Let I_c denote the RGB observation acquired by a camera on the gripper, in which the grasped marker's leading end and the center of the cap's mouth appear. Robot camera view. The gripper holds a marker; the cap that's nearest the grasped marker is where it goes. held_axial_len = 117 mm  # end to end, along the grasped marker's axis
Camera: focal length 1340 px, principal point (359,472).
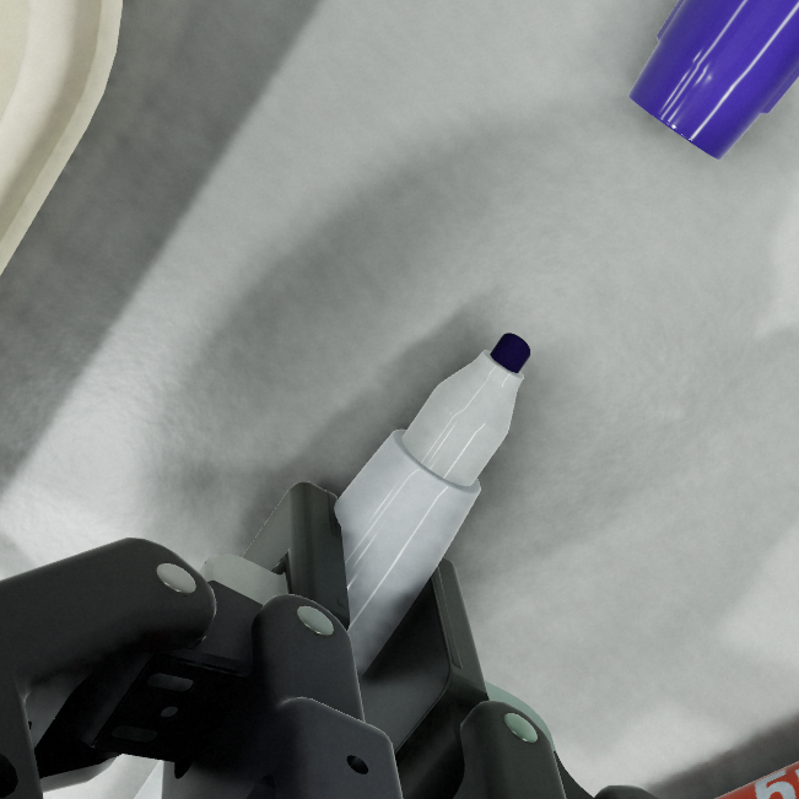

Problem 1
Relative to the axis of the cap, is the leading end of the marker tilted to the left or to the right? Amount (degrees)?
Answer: left, 1 deg
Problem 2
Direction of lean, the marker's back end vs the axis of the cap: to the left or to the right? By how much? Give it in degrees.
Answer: right, 1 deg
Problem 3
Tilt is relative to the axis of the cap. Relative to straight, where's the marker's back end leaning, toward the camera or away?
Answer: It's leaning toward the camera.
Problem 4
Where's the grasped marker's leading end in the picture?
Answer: (521,336)
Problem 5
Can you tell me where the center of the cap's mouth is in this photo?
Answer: (673,128)
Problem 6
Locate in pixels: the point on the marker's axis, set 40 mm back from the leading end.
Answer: (368,559)
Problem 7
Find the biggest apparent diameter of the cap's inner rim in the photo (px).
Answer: 97 px
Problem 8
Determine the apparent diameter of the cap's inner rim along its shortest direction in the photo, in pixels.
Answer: 3 px
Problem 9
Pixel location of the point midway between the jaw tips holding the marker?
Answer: (341,573)
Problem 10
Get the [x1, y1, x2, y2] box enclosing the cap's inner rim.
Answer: [633, 100, 713, 156]
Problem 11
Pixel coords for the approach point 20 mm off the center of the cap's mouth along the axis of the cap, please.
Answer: (580,257)
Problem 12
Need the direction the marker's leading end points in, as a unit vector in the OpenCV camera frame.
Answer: [0.53, -0.79, -0.32]
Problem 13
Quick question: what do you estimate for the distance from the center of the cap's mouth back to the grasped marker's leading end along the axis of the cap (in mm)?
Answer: 33.3 mm
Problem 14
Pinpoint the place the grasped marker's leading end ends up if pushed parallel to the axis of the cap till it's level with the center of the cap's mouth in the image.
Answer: (672,127)
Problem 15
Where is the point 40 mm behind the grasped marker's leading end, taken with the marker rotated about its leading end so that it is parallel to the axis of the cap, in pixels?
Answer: (364,554)
